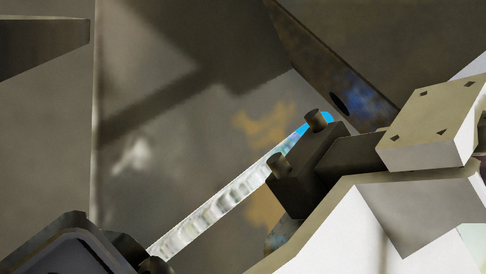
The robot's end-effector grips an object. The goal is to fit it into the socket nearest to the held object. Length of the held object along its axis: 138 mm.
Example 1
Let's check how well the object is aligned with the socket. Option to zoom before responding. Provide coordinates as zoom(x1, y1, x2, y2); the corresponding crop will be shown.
zoom(280, 60, 390, 170)
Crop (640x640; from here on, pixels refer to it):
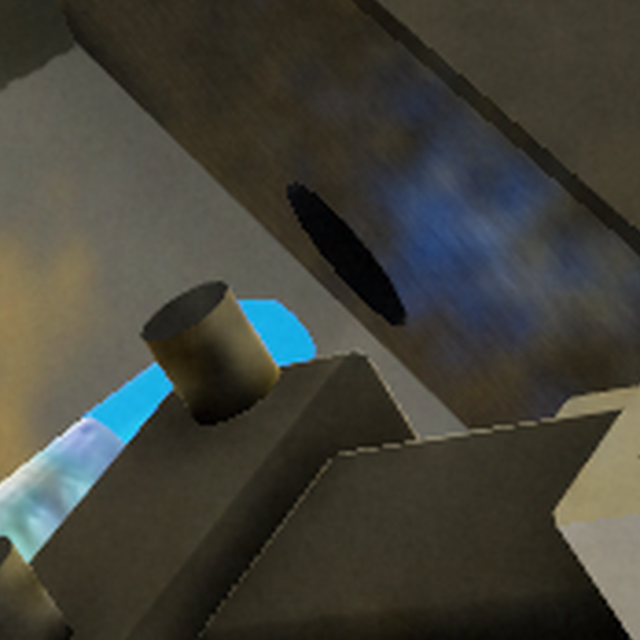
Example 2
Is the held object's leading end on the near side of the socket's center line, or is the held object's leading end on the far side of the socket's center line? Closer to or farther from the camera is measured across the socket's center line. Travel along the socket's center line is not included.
near side
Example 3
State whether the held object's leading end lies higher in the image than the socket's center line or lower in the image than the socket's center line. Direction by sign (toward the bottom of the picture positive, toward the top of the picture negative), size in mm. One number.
1.6
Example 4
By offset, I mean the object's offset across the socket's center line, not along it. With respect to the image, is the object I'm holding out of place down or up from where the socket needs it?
down
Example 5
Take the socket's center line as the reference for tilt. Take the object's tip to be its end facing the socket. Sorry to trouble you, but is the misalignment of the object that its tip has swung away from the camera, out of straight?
Yes
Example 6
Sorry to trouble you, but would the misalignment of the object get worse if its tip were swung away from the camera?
Yes
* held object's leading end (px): (290,328)
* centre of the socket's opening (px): (345,254)
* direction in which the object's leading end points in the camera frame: [0.78, -0.61, 0.14]
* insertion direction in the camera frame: [0.78, -0.62, 0.01]
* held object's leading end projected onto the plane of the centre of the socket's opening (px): (367,267)
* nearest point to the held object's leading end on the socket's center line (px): (270,314)
